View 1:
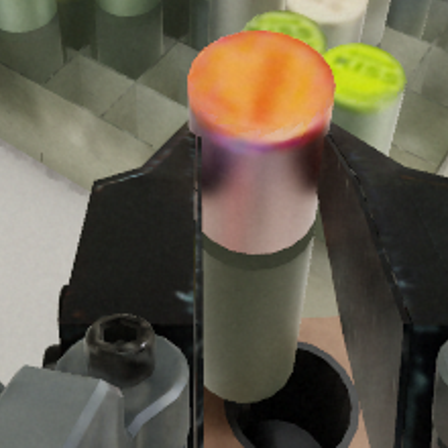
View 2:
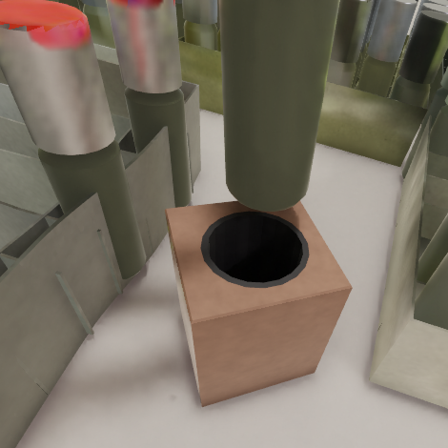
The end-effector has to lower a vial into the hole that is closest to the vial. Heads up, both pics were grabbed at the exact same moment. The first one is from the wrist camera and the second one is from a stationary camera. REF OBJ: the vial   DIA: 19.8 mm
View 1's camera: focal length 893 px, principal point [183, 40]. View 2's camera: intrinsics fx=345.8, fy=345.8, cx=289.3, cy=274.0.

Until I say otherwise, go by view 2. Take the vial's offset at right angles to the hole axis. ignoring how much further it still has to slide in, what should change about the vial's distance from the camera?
make it closer
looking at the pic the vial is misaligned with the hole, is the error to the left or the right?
to the right
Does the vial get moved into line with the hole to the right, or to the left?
left
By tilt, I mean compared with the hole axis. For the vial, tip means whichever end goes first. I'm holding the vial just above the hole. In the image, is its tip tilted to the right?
Yes
